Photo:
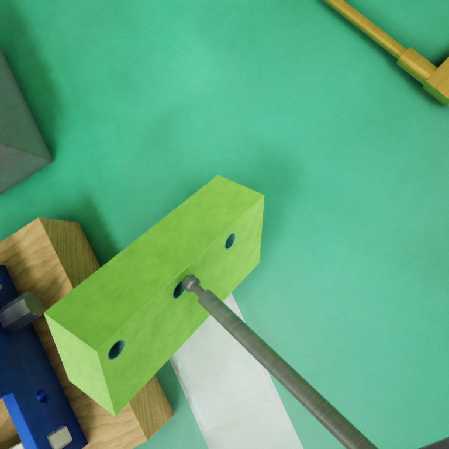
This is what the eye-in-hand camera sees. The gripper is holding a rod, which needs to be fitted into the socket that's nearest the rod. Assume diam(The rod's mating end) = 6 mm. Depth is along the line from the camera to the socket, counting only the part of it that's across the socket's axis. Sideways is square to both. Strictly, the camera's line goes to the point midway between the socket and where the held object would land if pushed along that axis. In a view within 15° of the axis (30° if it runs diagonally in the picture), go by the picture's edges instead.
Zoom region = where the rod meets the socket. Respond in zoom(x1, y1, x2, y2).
zoom(160, 230, 290, 360)
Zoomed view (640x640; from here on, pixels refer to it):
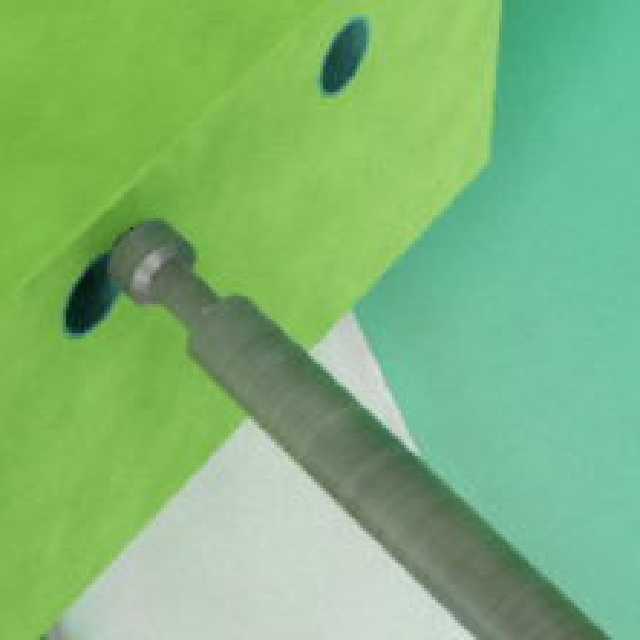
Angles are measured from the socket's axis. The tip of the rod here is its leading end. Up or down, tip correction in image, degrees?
Down 12°
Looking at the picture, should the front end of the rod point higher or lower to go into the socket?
lower
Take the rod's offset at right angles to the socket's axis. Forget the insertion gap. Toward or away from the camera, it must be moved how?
Away from the camera
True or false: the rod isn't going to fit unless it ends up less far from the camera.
False
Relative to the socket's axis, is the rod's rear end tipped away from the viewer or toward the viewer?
toward
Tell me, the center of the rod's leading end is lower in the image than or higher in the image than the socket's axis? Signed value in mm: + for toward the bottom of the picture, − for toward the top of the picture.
-4.5
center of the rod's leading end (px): [134, 246]
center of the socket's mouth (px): [94, 294]
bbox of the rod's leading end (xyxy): [100, 212, 166, 279]
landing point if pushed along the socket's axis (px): [112, 234]
